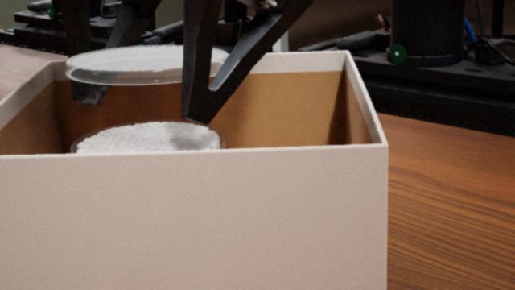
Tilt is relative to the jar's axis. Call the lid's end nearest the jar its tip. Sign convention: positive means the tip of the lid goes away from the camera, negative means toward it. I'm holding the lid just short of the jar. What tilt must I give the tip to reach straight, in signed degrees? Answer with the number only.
3

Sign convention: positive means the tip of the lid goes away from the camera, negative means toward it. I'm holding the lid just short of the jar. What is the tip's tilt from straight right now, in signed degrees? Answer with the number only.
-3

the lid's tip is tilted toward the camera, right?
yes

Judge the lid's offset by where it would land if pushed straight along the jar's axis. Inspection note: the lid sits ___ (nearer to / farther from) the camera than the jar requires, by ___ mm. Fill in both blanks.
Farther from, 10.5 mm

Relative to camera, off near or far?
Far

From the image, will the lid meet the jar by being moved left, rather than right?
Yes

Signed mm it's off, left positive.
-3.3 mm
